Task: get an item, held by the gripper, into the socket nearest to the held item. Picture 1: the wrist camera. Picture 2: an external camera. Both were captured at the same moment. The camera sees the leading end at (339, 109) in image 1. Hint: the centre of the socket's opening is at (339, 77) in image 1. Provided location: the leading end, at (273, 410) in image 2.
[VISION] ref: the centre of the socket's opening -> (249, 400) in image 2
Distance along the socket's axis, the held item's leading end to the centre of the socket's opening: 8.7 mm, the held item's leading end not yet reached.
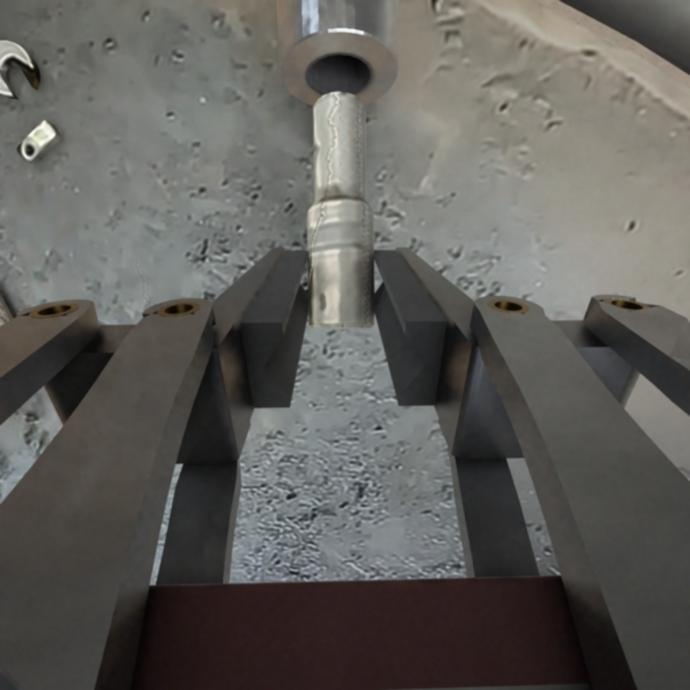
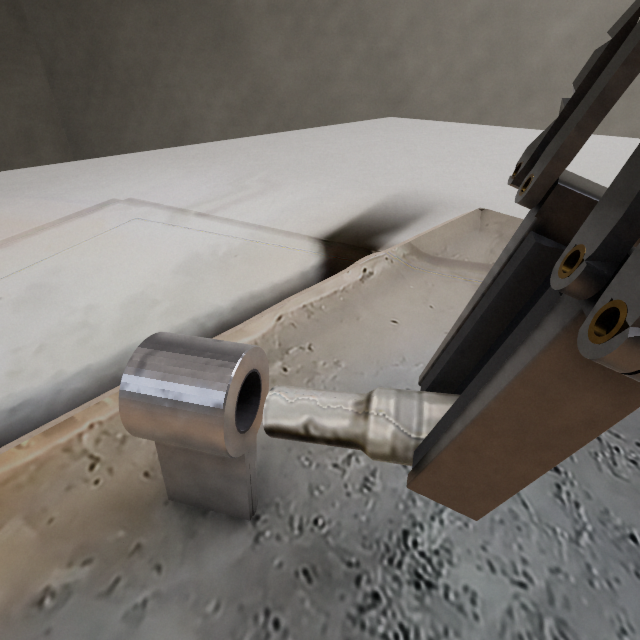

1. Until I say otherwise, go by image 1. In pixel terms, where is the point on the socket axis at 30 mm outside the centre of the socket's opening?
(341, 171)
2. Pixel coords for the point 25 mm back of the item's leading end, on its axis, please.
(340, 182)
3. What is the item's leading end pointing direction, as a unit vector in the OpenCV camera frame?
[-0.01, -1.00, -0.02]
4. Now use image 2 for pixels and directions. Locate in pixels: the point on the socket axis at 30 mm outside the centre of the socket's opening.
(332, 416)
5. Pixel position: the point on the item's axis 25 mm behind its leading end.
(343, 419)
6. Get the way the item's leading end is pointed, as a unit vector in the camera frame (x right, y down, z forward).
[-0.96, -0.05, 0.29]
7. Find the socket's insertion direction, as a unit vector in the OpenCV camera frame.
[-0.97, -0.12, 0.22]
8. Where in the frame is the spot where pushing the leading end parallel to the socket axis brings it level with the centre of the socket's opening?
(249, 406)
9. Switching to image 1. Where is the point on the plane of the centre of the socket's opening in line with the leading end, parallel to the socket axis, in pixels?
(338, 81)
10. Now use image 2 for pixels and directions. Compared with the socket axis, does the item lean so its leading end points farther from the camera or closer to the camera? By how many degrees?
5° farther
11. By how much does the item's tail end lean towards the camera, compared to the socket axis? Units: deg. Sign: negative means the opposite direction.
+5
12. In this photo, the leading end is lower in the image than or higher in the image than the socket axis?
Lower
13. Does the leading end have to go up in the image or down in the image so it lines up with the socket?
Up
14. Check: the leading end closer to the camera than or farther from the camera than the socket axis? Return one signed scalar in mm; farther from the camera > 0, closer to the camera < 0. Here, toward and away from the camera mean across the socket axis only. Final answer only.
+2
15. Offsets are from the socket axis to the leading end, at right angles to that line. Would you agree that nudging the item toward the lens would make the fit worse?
No
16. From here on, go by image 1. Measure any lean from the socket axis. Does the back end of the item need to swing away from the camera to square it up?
Yes
